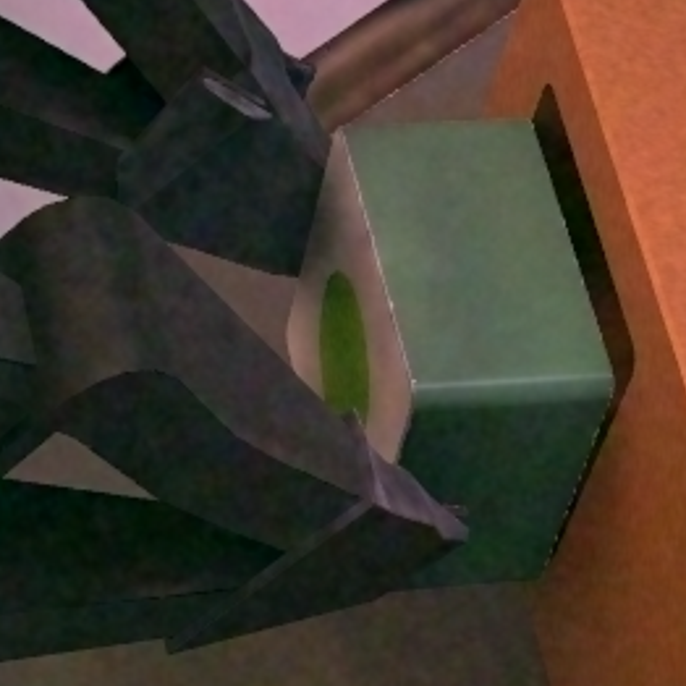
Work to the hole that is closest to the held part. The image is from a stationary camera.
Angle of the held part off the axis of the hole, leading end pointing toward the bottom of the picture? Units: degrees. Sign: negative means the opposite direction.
-1

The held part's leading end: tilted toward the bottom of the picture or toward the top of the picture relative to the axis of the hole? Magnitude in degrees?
Up, 1 degree

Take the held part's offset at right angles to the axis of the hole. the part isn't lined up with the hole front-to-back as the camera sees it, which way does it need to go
forward, toward the camera

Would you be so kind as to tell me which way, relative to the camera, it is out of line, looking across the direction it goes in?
Away from the camera

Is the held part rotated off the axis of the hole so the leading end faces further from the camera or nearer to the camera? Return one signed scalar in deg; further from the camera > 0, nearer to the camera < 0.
-1

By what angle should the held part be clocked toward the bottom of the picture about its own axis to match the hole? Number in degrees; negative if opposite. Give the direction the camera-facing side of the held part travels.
0
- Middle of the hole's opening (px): (547, 327)
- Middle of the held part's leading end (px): (535, 351)
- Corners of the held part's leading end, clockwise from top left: (530, 108), (619, 384), (539, 587), (462, 322)
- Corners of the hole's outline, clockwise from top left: (548, 74), (638, 361), (546, 573), (469, 297)
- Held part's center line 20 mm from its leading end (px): (357, 363)
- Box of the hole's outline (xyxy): [469, 74, 638, 573]
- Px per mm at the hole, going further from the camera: 3.1
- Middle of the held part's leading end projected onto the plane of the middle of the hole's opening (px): (540, 351)
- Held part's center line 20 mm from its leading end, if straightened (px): (358, 359)
